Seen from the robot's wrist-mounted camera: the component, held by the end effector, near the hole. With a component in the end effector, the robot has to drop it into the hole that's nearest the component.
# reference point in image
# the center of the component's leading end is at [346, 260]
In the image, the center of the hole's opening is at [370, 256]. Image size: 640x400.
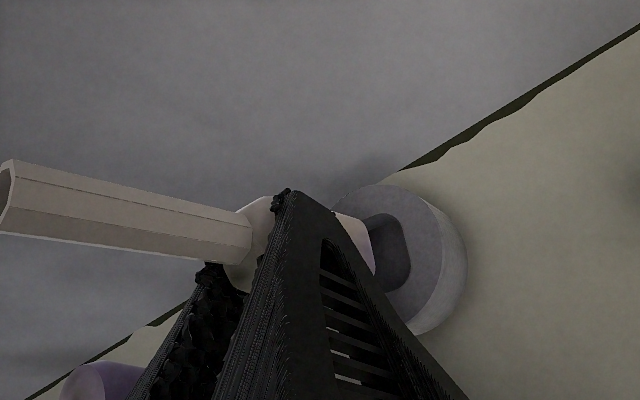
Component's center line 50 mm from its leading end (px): [208, 234]
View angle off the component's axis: 38.1 deg
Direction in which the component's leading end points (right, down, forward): [0.65, 0.21, 0.73]
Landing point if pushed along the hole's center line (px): [351, 261]
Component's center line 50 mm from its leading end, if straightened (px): [226, 224]
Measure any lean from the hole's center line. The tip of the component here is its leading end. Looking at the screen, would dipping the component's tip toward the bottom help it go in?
Yes
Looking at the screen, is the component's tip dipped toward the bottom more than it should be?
No
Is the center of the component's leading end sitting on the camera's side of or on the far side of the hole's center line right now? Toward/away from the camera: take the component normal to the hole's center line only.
Far side
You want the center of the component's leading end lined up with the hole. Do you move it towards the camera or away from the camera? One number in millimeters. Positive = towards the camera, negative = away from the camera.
5.9
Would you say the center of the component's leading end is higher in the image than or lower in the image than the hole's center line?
Lower
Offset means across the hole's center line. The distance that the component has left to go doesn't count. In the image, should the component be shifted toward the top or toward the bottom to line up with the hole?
Toward the top
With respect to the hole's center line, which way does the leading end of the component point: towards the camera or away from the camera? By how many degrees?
Towards, 5.4 deg
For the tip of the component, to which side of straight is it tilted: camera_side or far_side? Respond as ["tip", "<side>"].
["tip", "camera_side"]
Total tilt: 6.6 deg
